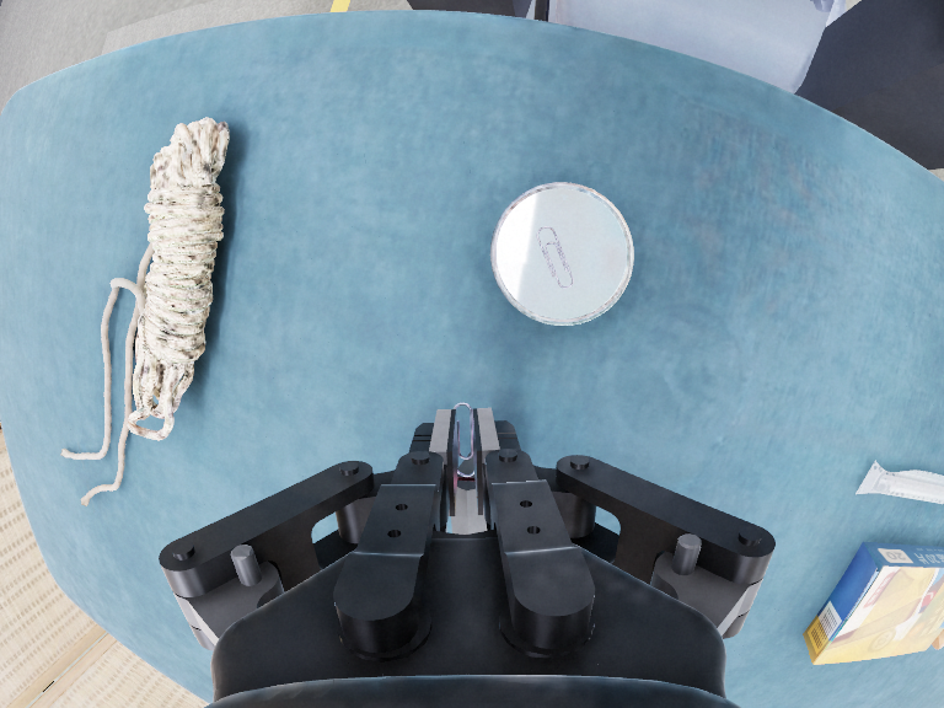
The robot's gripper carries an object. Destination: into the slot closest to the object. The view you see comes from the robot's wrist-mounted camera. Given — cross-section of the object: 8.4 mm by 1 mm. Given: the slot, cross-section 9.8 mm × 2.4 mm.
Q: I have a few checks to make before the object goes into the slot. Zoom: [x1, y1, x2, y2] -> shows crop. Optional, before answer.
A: [400, 380, 530, 510]
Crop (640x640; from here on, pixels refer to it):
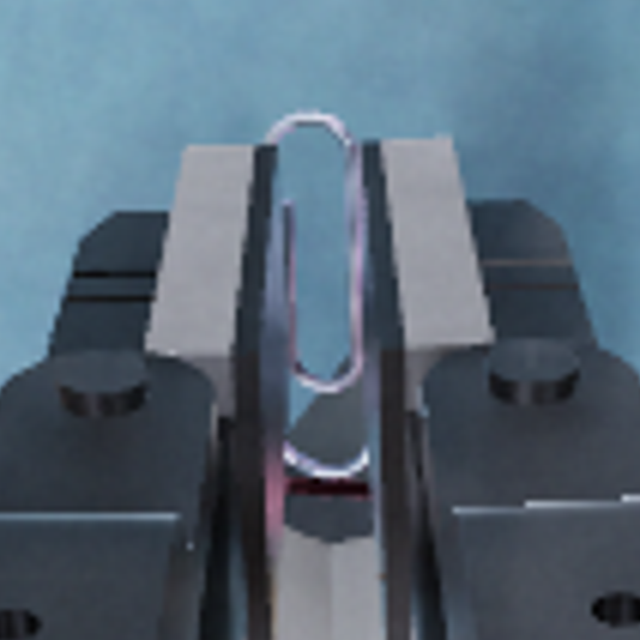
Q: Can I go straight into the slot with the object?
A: Not yet. Tilt the object's back end 8° towards the camera, pivoting on its leading end. Twist it 2° counterclockwise, as seen from its back end. Shift the object 1.7 mm right. Then push it straight in.
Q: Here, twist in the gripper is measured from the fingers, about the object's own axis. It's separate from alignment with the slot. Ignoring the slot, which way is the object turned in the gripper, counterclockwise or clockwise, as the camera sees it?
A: It's turned clockwise in the gripper.
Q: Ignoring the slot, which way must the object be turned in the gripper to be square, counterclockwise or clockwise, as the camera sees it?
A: It must be turned counterclockwise in the gripper.
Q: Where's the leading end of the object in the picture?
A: (328, 477)
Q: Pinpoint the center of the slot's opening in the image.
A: (350, 488)
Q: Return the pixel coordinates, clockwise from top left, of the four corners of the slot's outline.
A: (290, 477), (416, 484), (411, 499), (284, 492)
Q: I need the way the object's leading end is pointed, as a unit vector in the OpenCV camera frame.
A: [0.03, 1.00, 0.09]
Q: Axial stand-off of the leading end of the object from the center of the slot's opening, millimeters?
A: 1.2 mm
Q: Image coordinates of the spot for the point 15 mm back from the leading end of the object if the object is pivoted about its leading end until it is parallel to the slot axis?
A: (319, 300)
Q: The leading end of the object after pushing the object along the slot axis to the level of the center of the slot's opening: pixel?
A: (328, 491)
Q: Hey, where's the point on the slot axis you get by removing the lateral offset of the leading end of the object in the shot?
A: (349, 475)
